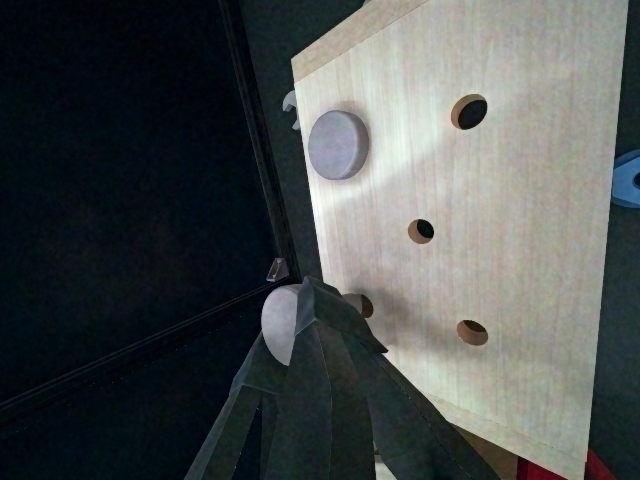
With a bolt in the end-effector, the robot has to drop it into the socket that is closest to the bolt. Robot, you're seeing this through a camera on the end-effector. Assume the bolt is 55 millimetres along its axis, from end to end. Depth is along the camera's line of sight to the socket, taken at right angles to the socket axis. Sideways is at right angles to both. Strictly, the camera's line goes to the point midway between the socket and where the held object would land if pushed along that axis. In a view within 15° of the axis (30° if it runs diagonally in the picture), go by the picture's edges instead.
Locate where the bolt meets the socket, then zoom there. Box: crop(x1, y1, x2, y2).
crop(300, 250, 400, 350)
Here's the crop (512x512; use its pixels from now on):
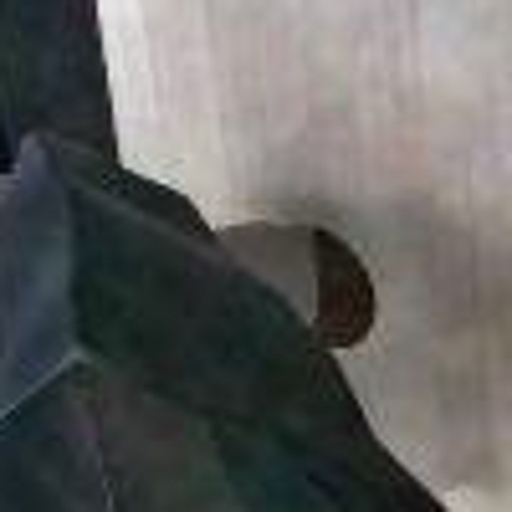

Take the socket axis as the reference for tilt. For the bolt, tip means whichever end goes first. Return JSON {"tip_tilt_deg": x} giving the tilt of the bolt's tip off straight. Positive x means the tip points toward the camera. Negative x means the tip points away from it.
{"tip_tilt_deg": -13.1}

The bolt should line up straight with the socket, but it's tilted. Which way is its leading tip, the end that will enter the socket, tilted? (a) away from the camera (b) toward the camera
a

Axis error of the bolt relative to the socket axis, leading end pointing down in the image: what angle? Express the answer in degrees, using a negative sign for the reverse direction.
10.7
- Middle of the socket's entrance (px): [317, 286]
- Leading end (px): [266, 282]
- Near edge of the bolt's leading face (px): [309, 251]
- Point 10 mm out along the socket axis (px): [271, 323]
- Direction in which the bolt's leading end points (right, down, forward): [0.64, 0.05, 0.77]
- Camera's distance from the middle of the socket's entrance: 15.7 cm
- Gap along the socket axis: 6.6 mm
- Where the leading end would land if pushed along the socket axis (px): [297, 258]
